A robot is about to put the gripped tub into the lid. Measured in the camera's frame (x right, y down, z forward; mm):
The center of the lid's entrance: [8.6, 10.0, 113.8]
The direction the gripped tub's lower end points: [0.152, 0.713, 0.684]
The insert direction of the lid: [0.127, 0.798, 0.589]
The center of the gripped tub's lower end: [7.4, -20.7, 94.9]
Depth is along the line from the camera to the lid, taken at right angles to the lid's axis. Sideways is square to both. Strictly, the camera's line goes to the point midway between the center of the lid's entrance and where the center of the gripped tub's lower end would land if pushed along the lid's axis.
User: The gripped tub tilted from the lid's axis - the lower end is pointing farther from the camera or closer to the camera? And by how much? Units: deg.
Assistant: 7 deg farther
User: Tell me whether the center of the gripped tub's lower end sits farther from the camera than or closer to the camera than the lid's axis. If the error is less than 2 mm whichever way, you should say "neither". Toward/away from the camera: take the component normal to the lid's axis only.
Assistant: farther
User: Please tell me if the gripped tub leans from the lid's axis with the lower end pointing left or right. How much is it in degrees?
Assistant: 2 deg right
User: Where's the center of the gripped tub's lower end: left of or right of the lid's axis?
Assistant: right
